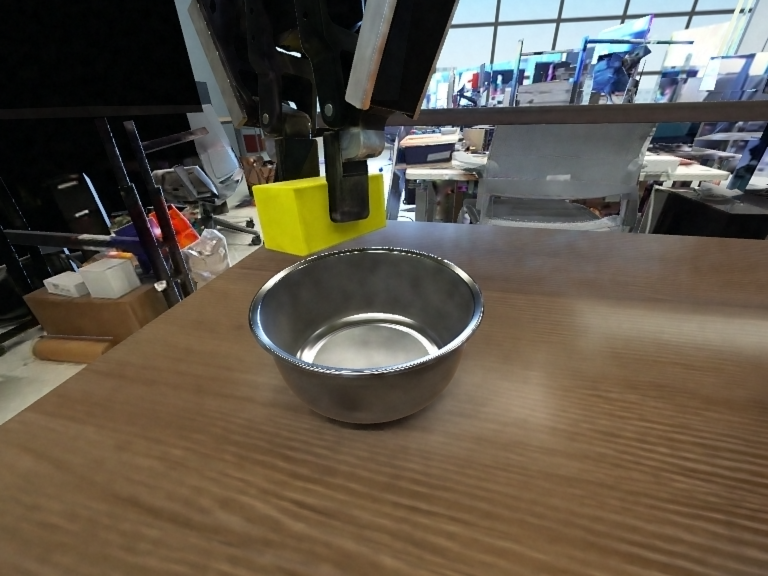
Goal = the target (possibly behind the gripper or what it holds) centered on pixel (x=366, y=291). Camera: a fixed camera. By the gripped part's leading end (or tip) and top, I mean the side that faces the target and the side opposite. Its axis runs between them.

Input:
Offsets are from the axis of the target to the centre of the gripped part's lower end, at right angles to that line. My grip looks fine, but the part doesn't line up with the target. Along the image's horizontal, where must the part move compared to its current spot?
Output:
To the right of it.

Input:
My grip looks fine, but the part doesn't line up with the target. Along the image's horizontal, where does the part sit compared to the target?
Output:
To the left of it.

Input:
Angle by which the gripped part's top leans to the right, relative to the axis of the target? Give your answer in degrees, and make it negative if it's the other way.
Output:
-1

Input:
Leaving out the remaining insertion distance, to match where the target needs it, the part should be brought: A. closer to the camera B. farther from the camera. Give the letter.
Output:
A

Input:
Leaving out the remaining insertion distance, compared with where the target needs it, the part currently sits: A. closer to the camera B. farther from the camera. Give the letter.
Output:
B

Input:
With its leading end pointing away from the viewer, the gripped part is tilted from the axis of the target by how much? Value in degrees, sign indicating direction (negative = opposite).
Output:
-7

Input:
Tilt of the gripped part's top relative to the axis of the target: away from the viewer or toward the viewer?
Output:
away
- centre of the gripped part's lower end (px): x=330, y=237
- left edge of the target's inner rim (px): x=255, y=301
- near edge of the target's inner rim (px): x=379, y=367
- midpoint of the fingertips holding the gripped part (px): x=324, y=217
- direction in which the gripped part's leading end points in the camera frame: [0.06, 0.92, 0.39]
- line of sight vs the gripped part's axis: 77°
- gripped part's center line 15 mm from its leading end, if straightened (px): x=327, y=209
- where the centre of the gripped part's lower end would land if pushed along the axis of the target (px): x=335, y=280
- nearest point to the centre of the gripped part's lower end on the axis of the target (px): x=364, y=246
